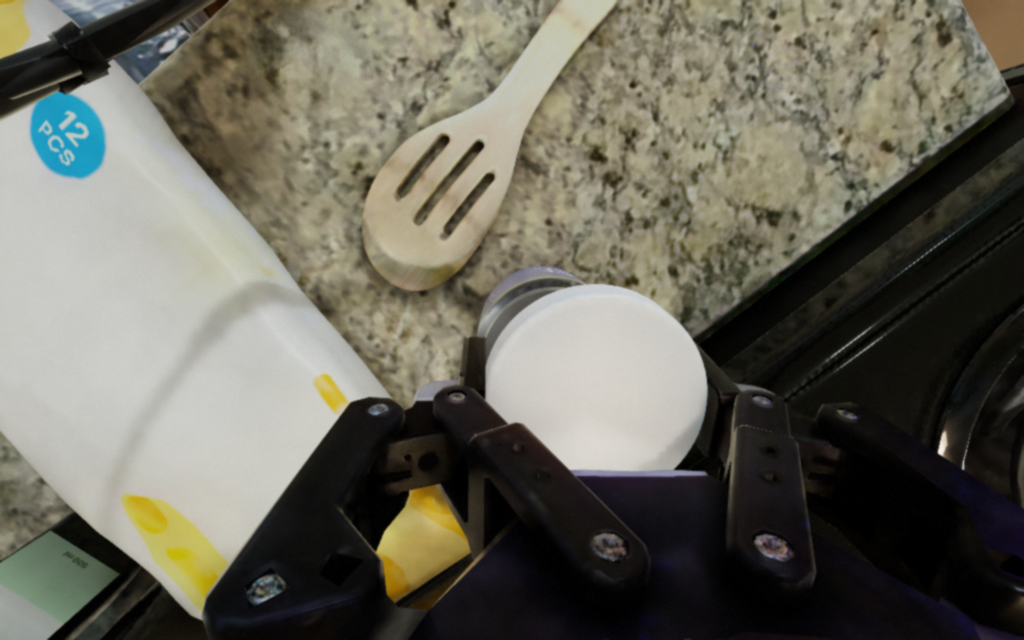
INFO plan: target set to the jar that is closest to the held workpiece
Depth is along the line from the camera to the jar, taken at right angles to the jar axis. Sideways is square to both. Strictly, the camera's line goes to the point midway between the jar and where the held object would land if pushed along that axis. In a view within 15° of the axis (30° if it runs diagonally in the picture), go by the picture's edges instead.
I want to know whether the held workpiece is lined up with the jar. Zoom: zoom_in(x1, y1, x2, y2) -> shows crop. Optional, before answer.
zoom_in(410, 170, 740, 500)
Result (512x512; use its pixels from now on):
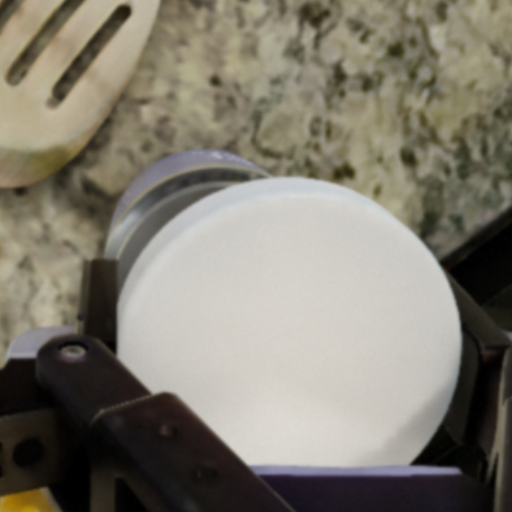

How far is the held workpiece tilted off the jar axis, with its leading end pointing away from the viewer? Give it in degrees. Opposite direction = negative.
-5

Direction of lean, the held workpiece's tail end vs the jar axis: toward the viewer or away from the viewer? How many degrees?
away, 5°

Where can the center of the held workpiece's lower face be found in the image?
[278, 341]

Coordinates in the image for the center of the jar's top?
[227, 304]

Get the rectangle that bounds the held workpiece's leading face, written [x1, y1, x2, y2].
[112, 176, 440, 488]

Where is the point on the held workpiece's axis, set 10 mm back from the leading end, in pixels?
[290, 363]

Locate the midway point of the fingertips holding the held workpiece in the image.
[256, 292]

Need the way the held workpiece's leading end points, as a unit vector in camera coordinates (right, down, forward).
[-0.06, -0.26, 0.96]

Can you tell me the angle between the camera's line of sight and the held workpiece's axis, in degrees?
27°

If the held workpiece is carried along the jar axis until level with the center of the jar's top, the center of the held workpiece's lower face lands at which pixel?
[249, 293]

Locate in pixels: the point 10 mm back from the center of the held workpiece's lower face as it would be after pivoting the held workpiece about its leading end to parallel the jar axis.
[289, 359]
